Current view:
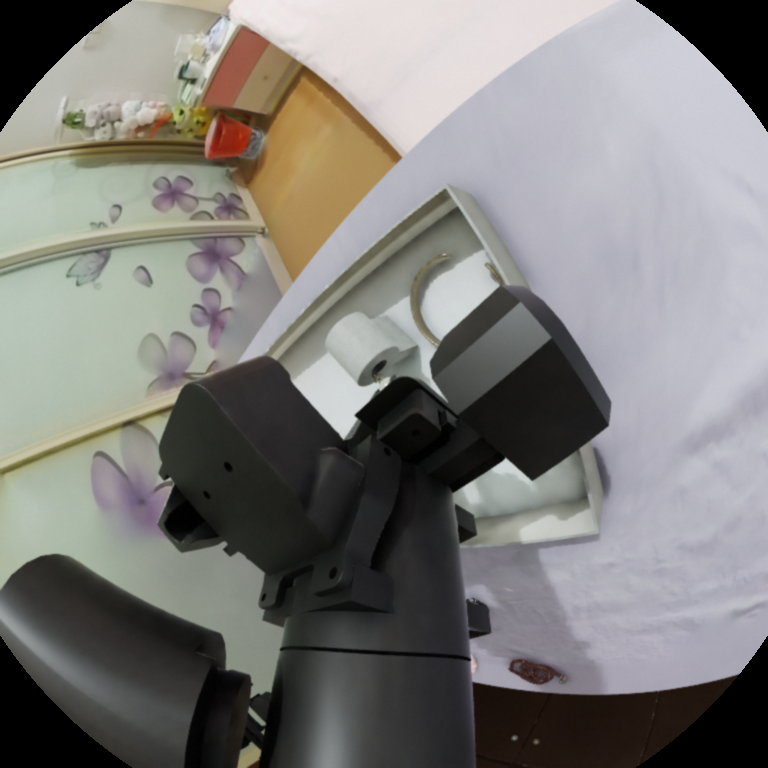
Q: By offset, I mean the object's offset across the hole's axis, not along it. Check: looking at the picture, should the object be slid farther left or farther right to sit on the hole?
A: Farther right
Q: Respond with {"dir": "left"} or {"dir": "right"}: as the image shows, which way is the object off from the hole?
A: {"dir": "left"}
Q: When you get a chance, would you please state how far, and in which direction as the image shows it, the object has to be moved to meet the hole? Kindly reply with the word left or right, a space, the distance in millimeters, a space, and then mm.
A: right 6 mm
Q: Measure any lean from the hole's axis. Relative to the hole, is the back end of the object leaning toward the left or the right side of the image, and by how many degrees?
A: Toward the right side, 7 degrees
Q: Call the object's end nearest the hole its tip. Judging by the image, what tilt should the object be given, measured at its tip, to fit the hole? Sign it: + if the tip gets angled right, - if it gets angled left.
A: 7°
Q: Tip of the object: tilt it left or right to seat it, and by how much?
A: Right by 7°
